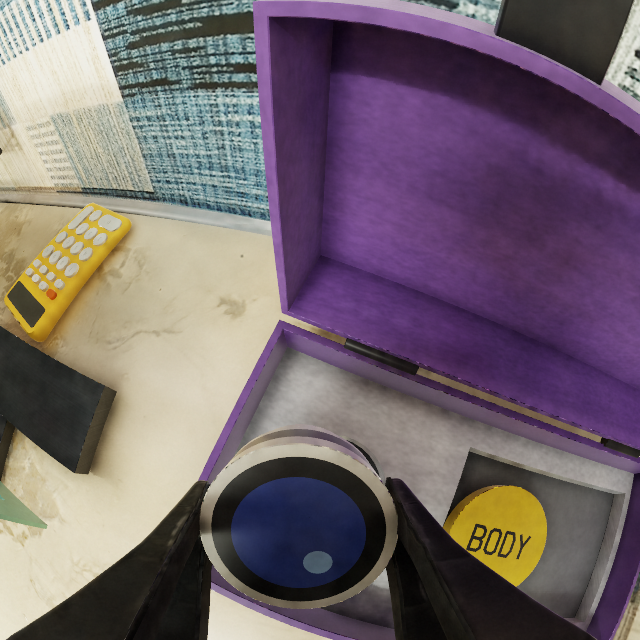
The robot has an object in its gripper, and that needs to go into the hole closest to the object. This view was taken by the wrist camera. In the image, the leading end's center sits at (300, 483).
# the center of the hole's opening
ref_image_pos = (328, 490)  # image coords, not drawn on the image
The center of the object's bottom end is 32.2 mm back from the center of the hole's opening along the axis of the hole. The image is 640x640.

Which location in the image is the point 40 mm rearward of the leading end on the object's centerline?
(298, 527)
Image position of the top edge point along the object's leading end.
(301, 424)
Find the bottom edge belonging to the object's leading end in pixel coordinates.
(301, 535)
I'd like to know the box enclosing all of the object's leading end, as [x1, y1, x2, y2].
[240, 424, 362, 535]
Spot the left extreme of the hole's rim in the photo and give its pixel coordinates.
(269, 489)
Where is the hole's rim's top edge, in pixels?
(328, 433)
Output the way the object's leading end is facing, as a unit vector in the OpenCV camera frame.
[-0.04, 0.16, 0.99]
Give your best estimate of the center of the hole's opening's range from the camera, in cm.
16.8 cm
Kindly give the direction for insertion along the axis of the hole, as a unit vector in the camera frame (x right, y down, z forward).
[0.00, 0.43, 0.90]
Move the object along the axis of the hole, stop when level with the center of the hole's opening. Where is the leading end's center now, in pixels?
(304, 479)
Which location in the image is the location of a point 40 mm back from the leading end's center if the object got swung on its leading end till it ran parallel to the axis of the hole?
(292, 489)
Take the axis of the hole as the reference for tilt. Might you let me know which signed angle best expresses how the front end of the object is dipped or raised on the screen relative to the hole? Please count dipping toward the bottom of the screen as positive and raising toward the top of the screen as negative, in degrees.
-16.6°
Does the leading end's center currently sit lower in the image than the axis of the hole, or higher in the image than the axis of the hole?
Higher
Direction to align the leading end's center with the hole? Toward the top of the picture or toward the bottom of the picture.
Down
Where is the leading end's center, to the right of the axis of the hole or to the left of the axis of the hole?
Left
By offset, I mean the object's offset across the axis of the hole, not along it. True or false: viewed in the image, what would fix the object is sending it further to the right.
True
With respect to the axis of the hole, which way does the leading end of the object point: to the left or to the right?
Left
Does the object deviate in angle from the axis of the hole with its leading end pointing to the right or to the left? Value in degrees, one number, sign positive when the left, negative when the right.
2.2
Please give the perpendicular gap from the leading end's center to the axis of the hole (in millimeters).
12.7 mm
